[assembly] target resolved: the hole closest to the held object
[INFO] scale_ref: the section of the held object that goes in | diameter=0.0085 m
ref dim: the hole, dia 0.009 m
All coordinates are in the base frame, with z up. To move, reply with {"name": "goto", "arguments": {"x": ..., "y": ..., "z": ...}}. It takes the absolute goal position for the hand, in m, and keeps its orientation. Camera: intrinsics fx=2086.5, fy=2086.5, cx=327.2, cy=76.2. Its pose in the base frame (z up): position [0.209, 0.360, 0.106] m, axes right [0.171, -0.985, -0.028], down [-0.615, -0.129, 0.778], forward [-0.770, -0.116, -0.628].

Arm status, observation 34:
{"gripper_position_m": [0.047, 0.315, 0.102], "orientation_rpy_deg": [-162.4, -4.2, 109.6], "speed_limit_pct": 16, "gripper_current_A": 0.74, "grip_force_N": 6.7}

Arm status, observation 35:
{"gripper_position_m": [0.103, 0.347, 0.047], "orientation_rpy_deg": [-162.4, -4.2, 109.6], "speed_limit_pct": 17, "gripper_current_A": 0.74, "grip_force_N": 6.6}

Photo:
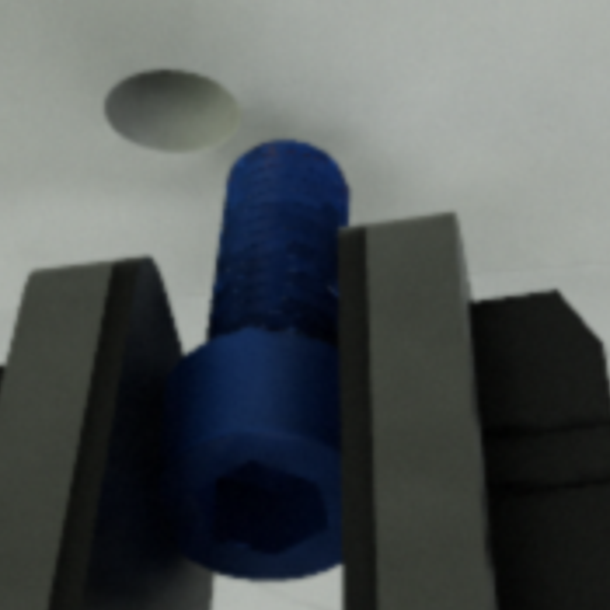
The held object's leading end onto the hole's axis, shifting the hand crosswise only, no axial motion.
{"name": "goto", "arguments": {"x": 0.103, "y": 0.355, "z": 0.047}}
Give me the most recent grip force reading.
6.6 N
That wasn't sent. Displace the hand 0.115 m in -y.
{"name": "goto", "arguments": {"x": 0.103, "y": 0.232, "z": 0.047}}
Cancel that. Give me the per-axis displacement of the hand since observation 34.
[0.056, 0.032, -0.055]
